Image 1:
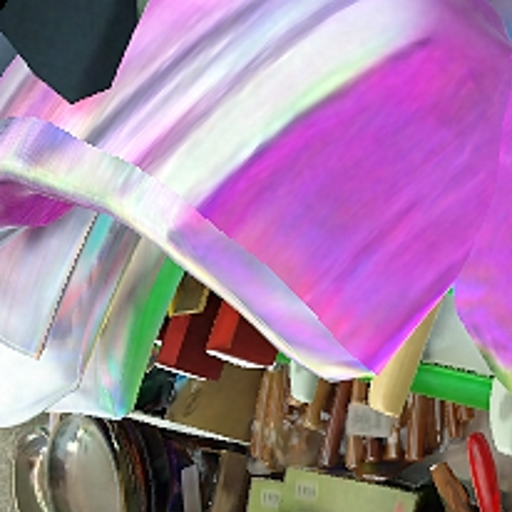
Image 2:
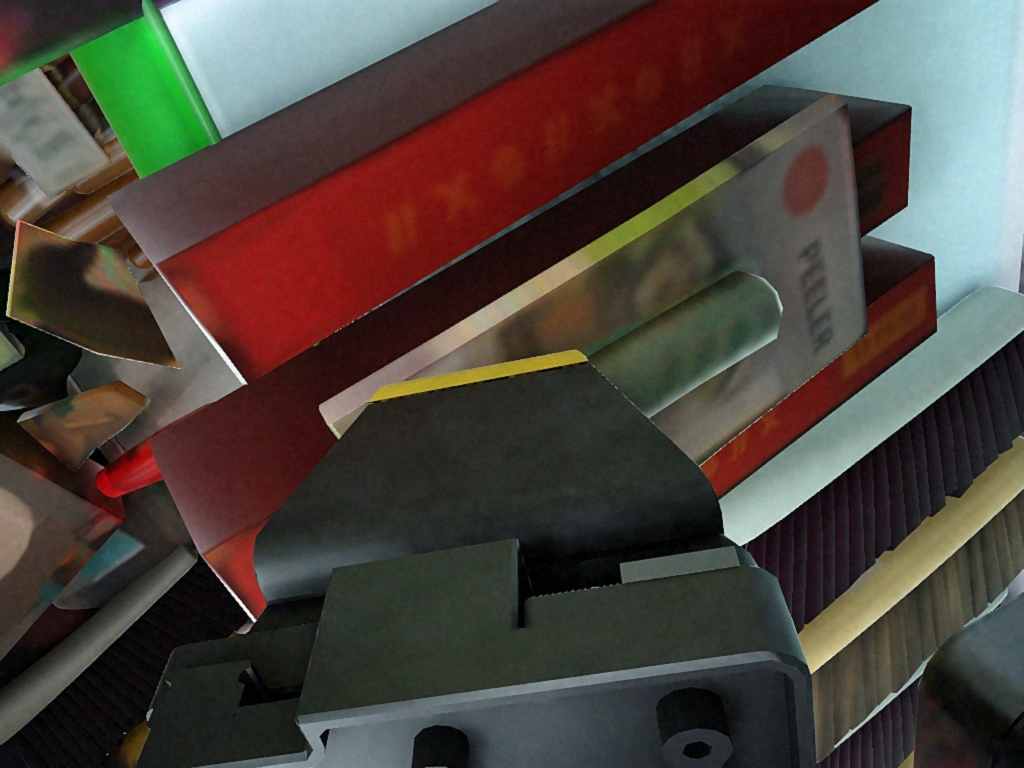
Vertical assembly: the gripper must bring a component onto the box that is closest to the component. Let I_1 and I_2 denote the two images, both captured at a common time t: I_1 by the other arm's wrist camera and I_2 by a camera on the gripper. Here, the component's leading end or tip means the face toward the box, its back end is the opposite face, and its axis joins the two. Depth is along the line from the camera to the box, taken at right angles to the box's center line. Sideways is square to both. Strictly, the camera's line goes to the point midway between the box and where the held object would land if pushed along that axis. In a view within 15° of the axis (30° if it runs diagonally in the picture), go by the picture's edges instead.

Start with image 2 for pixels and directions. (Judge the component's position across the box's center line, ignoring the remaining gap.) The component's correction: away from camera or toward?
Away from the camera.
